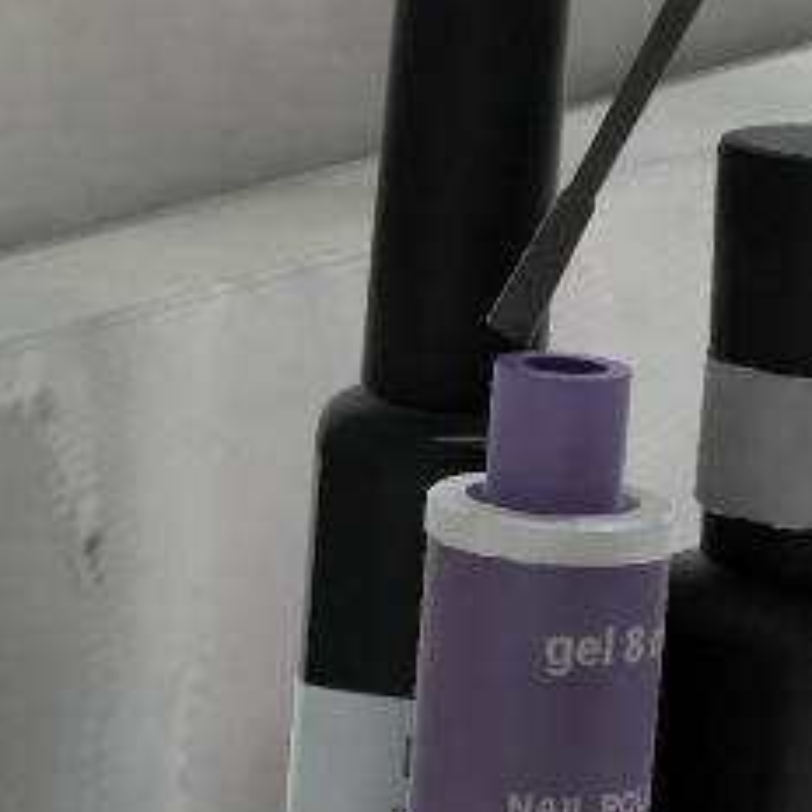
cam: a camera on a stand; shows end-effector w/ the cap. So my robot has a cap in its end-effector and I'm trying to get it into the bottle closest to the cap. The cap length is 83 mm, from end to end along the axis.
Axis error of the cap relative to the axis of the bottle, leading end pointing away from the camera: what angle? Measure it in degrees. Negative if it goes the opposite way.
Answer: 1

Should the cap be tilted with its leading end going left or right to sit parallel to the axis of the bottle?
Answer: right

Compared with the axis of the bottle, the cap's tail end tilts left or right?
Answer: right

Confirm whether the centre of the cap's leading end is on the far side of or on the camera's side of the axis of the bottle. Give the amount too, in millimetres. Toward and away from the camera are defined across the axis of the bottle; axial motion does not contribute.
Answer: 1 mm to the camera's side
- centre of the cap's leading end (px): (507, 332)
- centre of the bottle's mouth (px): (563, 365)
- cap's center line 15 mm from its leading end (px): (594, 169)
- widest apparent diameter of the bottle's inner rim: 89 px
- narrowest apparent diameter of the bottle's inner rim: 17 px
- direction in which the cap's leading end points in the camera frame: [-0.45, 0.86, 0.24]
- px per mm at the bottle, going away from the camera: 2.3
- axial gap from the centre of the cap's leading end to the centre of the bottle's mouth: 2 mm
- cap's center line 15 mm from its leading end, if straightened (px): (522, 147)
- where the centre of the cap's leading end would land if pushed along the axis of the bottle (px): (505, 362)
